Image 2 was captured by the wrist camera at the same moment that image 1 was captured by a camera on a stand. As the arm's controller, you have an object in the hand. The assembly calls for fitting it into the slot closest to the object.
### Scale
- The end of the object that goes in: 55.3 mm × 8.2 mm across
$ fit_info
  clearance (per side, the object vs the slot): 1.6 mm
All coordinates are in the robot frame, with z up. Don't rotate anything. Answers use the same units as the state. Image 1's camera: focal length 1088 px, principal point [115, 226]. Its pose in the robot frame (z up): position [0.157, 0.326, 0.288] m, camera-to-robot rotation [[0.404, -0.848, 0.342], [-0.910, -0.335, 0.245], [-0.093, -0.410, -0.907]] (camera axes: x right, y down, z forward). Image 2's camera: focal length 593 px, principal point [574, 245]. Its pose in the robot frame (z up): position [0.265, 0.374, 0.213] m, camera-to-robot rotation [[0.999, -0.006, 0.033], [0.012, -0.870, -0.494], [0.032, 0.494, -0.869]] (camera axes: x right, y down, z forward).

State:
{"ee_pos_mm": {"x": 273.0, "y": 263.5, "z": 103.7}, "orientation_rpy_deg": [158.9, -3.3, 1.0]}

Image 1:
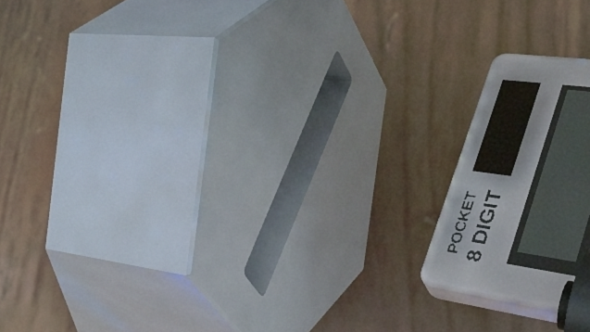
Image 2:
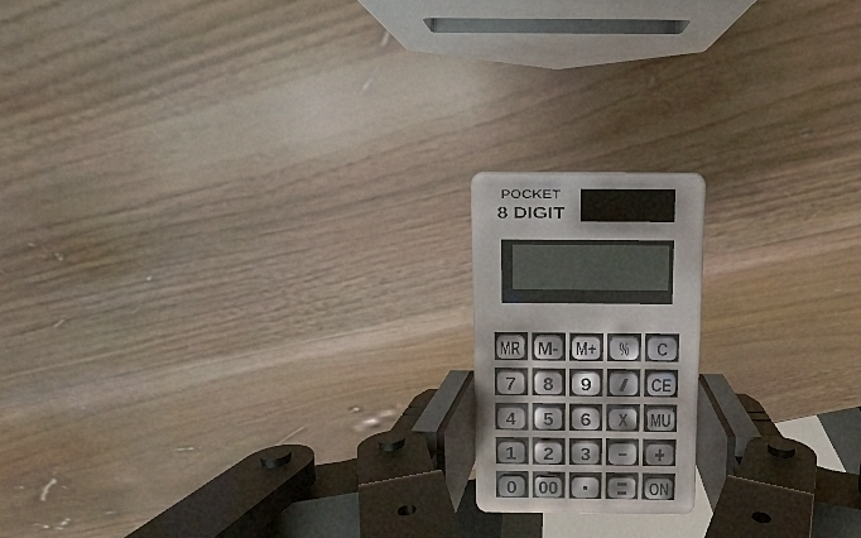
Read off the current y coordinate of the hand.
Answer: 263.5 mm

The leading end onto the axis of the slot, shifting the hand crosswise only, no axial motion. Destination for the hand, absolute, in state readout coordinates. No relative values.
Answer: {"x": 265.9, "y": 265.8, "z": 108.6}

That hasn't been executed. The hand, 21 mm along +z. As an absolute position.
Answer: {"x": 273.0, "y": 263.5, "z": 124.7}
